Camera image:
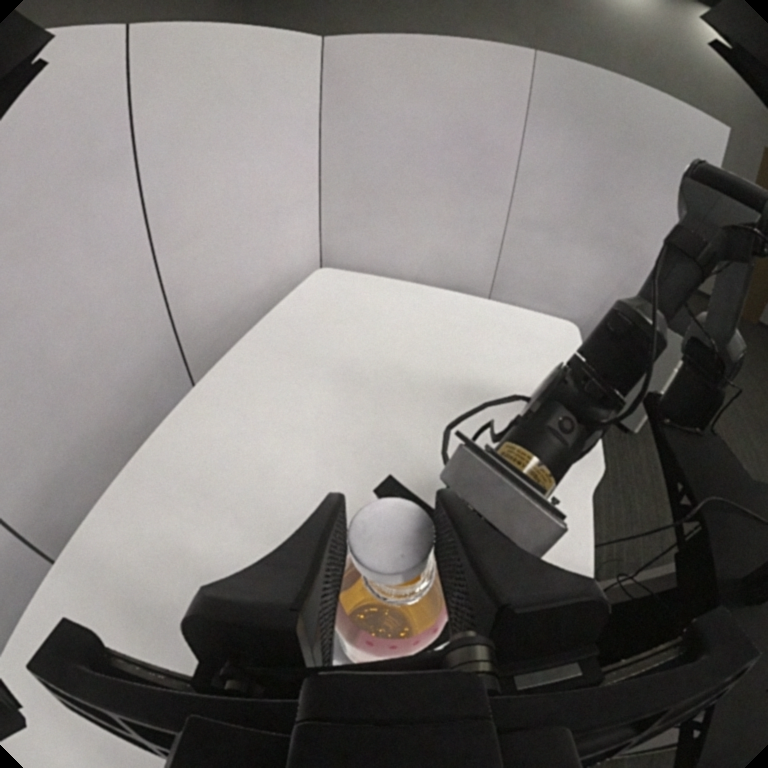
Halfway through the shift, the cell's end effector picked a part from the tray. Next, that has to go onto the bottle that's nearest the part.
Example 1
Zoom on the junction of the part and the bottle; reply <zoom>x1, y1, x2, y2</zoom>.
<zoom>300, 490, 450, 640</zoom>
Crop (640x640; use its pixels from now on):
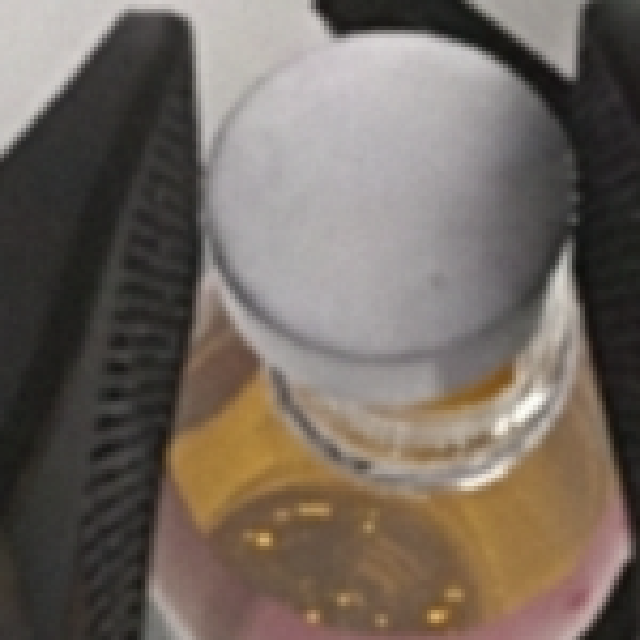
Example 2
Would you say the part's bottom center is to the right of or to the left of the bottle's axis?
Left
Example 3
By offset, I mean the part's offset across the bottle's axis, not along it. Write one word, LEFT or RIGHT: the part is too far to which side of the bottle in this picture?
LEFT
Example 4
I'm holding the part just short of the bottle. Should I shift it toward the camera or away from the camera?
I should shift it toward the camera.
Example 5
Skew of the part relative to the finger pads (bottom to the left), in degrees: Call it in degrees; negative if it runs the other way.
-1
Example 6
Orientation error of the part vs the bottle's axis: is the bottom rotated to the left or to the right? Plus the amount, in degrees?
6° right
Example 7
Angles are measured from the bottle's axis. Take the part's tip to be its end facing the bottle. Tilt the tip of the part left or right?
Left
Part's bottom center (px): (390, 245)
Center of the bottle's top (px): (430, 296)
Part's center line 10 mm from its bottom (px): (388, 197)
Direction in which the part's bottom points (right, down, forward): [0.04, 0.76, 0.65]
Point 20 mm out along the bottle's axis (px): (456, 209)
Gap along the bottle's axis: 4.8 mm
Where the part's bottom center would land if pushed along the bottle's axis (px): (386, 264)
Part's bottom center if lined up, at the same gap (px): (436, 278)
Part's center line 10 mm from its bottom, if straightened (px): (400, 199)
